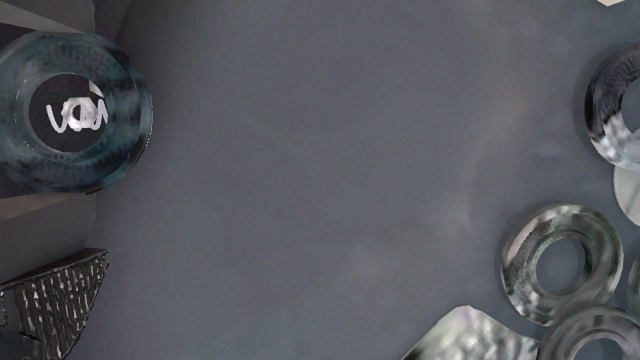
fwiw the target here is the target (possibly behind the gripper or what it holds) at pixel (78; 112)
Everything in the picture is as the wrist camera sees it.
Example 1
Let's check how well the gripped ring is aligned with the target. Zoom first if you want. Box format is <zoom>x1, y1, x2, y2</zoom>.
<zoom>0, 0, 280, 280</zoom>
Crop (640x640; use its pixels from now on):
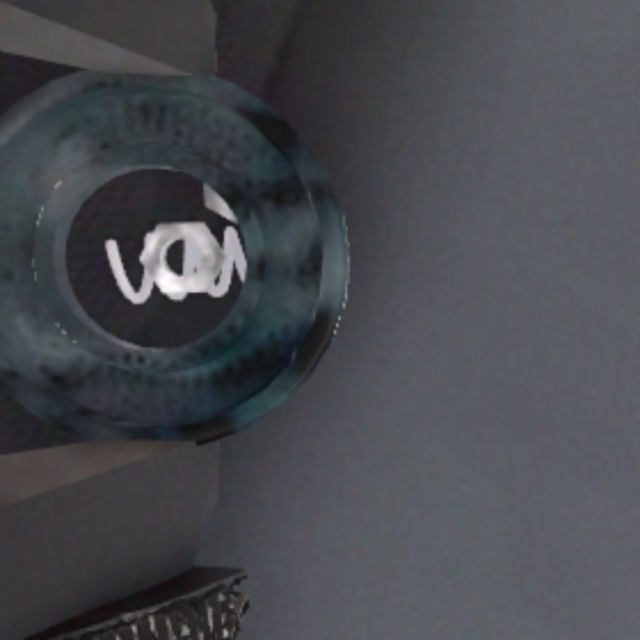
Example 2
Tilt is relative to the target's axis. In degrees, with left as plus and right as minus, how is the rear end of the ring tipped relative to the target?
+4°
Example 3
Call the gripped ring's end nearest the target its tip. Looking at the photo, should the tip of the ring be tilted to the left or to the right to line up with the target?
To the left.
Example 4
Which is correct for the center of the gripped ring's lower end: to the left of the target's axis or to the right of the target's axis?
left
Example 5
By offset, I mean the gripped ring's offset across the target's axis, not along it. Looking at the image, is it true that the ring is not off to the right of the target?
Yes
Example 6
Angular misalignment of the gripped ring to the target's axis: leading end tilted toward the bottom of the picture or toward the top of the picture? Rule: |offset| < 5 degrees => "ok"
ok
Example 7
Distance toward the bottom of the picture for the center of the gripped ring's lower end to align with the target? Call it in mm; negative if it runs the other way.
-0.4
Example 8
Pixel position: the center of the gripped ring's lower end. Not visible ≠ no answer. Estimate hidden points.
x=160, y=259
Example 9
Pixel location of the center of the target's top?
x=180, y=256
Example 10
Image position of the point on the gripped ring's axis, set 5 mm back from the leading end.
x=150, y=258
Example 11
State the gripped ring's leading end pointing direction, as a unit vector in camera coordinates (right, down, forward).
[-0.14, -0.08, 0.99]
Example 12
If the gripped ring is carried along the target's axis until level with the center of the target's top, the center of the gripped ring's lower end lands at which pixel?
x=165, y=259
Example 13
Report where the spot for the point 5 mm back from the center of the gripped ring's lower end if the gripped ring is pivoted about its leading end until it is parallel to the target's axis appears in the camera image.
x=153, y=259
